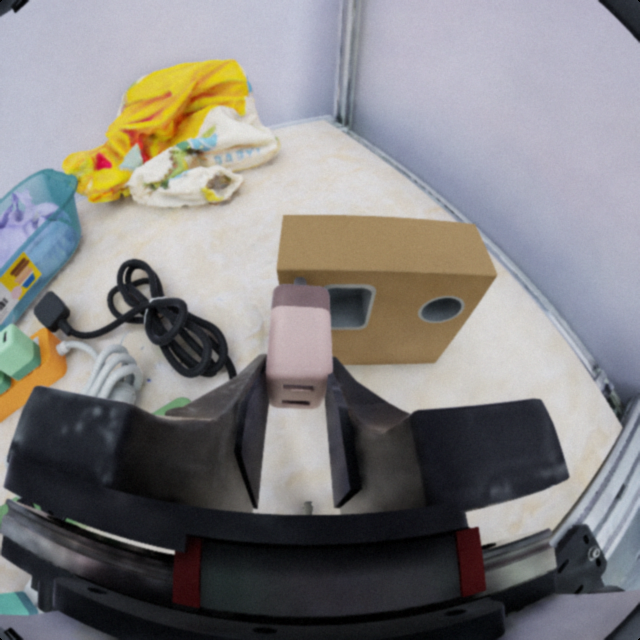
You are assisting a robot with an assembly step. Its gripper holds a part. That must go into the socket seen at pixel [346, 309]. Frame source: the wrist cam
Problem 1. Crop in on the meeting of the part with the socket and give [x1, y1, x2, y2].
[130, 120, 400, 390]
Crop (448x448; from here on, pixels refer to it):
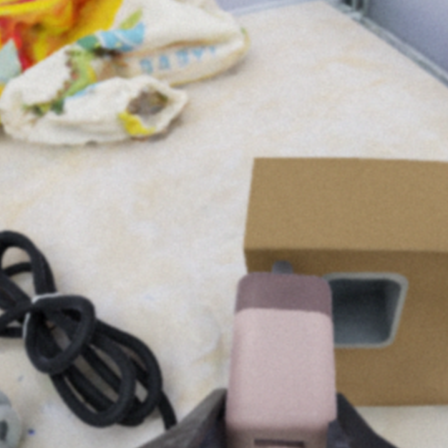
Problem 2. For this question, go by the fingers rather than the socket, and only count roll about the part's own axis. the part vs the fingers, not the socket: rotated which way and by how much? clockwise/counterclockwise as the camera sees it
clockwise, 5°
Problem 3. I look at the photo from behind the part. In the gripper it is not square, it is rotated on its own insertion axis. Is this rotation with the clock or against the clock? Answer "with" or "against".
with
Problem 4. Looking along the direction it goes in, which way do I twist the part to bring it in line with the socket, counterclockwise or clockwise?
Twist it 7° counterclockwise.
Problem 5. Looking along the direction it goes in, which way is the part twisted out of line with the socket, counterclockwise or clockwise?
It's twisted 7° clockwise out of line.
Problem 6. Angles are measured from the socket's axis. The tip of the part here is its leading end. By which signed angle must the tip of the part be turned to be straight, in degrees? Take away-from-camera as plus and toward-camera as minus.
-3°
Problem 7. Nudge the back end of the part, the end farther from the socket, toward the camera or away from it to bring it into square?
Away from it
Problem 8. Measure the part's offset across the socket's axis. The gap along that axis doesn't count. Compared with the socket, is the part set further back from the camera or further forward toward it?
Further forward
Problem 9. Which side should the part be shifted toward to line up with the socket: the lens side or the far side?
the far side
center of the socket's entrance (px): [358, 314]
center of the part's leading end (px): [281, 275]
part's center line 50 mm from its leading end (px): [277, 416]
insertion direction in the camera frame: [0.00, -0.85, 0.53]
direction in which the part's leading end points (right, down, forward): [-0.02, -0.82, 0.57]
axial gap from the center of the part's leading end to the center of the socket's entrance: 1.9 mm
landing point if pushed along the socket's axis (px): [281, 270]
